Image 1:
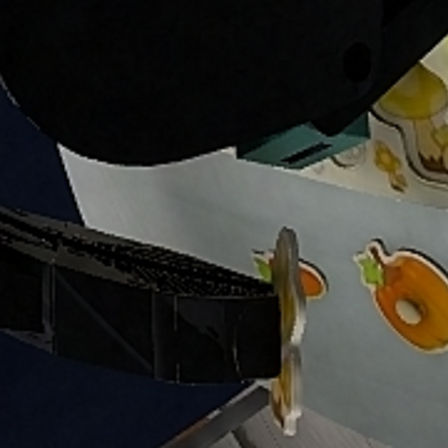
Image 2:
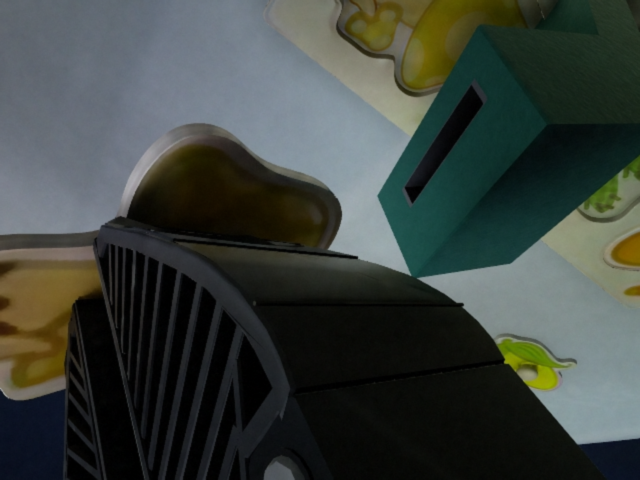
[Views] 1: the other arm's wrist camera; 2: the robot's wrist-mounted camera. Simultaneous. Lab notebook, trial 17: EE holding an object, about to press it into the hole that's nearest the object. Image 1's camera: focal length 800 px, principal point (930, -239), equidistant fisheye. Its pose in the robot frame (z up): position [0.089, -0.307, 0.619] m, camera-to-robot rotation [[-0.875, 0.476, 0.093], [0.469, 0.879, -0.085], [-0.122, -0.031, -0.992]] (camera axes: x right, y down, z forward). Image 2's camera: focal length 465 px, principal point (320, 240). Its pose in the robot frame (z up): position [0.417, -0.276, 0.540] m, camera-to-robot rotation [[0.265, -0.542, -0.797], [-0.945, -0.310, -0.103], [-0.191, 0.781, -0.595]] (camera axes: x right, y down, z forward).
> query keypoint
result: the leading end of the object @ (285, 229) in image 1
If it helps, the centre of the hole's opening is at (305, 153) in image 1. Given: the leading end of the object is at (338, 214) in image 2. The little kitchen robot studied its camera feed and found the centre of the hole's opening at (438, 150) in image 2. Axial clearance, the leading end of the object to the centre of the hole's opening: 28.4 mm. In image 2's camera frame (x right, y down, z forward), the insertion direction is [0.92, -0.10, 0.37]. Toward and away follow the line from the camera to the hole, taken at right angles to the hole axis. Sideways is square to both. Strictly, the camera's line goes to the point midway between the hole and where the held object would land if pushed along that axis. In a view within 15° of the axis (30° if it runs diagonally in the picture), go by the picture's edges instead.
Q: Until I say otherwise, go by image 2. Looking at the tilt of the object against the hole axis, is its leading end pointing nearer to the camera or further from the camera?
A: further

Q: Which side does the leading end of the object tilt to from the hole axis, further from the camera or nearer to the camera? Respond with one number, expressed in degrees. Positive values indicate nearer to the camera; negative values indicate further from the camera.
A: -3

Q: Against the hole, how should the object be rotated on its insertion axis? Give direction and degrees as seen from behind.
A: Clockwise 12°

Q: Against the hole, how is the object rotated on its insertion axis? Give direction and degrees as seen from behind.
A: Anticlockwise 12°

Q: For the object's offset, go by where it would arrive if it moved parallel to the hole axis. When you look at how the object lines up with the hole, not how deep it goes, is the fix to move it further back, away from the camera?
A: Yes

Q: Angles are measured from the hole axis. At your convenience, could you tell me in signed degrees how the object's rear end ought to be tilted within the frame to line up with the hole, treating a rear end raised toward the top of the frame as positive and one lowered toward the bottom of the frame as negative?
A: +15°
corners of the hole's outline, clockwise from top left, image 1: (279, 161), (320, 142), (334, 145), (292, 163)
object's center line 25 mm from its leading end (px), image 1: (284, 302)
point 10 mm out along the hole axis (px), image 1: (308, 181)
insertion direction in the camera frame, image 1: [-0.35, -0.76, 0.55]
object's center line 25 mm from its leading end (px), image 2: (218, 260)
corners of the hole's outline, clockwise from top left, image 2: (471, 84), (483, 103), (412, 204), (404, 186)
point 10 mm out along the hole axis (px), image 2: (400, 152)
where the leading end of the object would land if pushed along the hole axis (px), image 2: (456, 204)
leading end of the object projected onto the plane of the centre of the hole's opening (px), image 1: (277, 145)

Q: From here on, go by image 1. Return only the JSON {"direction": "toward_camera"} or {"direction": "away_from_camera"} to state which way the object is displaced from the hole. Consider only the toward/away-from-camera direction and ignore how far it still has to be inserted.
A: {"direction": "toward_camera"}

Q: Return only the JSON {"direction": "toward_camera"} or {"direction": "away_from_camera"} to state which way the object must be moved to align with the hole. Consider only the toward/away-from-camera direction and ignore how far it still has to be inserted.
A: {"direction": "away_from_camera"}

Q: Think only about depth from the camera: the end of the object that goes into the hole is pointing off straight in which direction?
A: Away from the camera

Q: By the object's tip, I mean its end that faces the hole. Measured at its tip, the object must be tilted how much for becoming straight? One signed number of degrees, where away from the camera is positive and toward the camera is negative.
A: -12°
